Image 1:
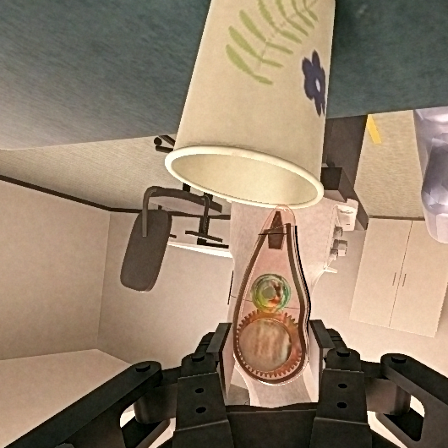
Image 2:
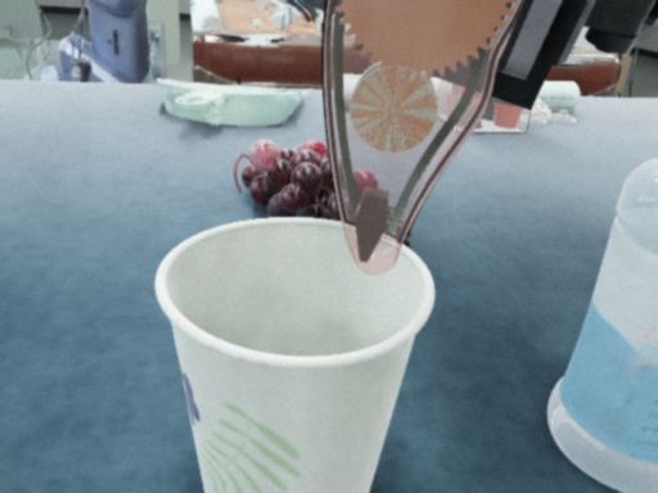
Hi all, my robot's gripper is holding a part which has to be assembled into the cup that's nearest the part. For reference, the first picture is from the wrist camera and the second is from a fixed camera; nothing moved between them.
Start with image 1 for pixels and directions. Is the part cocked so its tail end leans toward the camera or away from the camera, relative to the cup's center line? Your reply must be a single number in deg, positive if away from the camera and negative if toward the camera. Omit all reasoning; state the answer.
0
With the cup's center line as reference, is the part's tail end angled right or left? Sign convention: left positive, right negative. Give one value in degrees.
-6
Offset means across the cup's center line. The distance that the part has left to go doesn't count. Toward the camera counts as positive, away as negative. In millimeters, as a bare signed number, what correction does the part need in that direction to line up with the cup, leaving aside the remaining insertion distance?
-1
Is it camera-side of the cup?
Yes.
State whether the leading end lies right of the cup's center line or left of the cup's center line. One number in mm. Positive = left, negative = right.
-18
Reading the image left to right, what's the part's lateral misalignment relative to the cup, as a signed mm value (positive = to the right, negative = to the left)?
+18 mm
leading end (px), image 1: (284,206)
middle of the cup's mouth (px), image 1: (248,186)
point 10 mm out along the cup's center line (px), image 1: (245,207)
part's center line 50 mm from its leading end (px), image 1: (277,308)
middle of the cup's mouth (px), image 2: (302,273)
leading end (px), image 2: (371,265)
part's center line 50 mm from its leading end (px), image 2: (417,74)
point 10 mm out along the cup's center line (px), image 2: (304,240)
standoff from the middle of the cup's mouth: 6 mm
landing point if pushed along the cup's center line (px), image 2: (368,286)
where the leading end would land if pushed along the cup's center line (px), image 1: (286,193)
